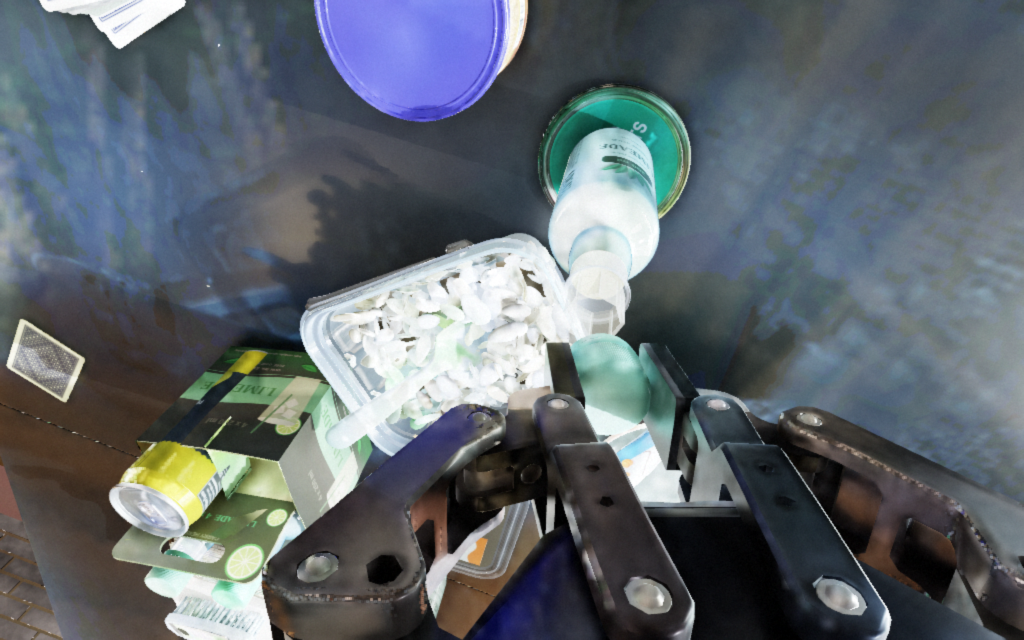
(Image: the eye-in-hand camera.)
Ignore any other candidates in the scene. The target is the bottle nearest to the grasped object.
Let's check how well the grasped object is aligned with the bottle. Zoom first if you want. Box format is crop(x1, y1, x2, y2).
crop(500, 230, 700, 430)
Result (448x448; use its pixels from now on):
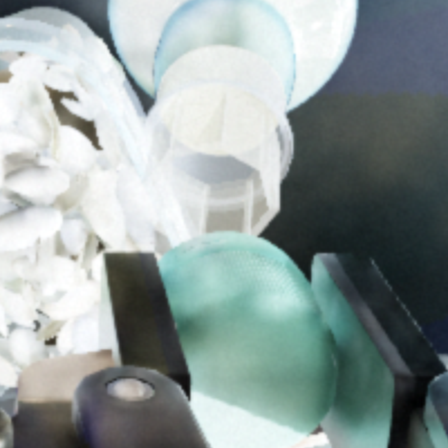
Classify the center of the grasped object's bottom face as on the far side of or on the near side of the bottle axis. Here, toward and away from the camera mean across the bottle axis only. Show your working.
Leading end at (220, 309), bottle at (209, 198)
Gap along the axis ≈ 14.8 mm
Pushed straight on, it lands at (225, 250)
Its miss has a component of 49.7 px to the far side
Scale that way ≈ 5.32 px/mm
Offset = 49.7 / 5.32 = 9.3 mm
Answer: far side
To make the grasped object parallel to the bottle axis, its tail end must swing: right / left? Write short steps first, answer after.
Leading end at (220, 309)
20 mm back along its center line: (245, 378)
If it were straight, that would be at (212, 404)
The difference has a component of 30.1 px right
At about 7.73 px/mm, that's 30.1 / 7.73 = 3.9 mm
Its tail end leans asin(3.9 / 20) = 11° that way, so its leading end points left
Answer: left
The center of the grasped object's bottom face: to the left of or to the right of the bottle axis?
right
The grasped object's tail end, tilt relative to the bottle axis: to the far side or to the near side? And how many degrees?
13° to the near side
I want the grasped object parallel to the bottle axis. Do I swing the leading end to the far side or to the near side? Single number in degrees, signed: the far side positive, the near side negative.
-13
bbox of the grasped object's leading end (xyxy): [135, 231, 306, 384]
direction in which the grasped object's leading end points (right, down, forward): [-0.01, -0.37, 0.93]
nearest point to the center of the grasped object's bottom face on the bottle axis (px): (203, 256)
